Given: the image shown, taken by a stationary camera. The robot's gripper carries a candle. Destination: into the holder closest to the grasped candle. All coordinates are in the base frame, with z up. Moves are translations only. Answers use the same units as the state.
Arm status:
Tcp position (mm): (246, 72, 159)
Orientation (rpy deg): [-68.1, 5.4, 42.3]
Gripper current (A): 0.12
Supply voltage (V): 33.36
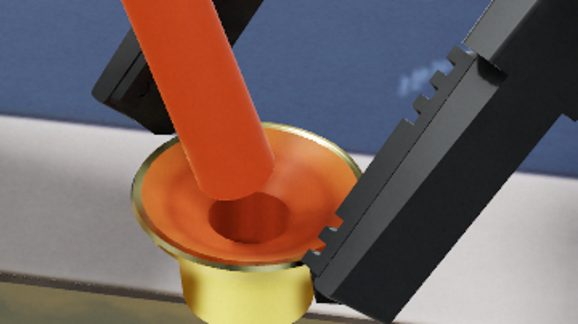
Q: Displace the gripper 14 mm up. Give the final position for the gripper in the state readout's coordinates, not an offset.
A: (246, 72, 173)
